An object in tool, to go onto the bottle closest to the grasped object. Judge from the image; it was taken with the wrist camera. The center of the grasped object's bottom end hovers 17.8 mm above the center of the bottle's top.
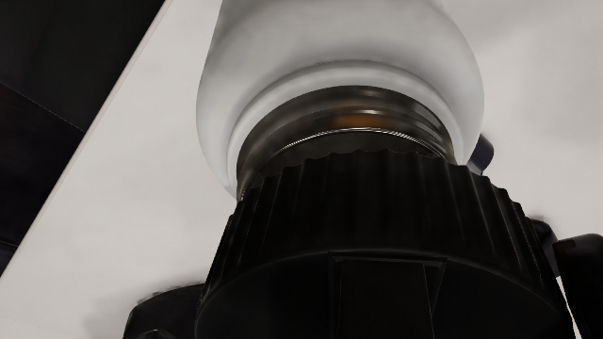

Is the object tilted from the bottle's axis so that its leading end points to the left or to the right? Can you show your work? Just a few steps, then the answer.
Leading end at [372, 265]
10 mm back along its center line: [372, 304]
If it were straight, that would be at [378, 305]
The difference has a component of 5.5 px to the left
At about 4.79 px/mm, that's 5.5 / 4.79 = 1.1 mm
Its back end leans asin(1.1 / 10) = 6° that way, so its leading end points to the right
So: Right
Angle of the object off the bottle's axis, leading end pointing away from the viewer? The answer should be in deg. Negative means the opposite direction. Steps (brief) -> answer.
If it were straight, the object would be seen about 56° from end-on
It's seen about 53° from end-on
Its back end leans 56 - 53 = 3° toward the viewer, so its leading end points away from the viewer
So: 3
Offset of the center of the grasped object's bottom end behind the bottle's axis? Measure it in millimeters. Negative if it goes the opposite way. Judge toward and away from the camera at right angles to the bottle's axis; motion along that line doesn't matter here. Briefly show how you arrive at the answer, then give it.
Leading end at [372, 265], bottle at [349, 215]
Gap along the axis ≈ 17.8 mm
Pushed straight on, it lands at [362, 207]
Its miss has a component of 6.3 px toward the viewer
Scale that way ≈ 2.54 px/mm
Offset = 6.3 / 2.54 = 2.5 mm
So: -2.5
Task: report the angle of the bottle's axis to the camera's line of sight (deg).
50
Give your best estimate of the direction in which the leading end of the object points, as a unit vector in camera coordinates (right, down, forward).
[0.10, -0.65, 0.75]
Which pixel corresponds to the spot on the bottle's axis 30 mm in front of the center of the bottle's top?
[363, 322]
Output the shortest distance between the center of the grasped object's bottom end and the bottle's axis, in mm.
4.5
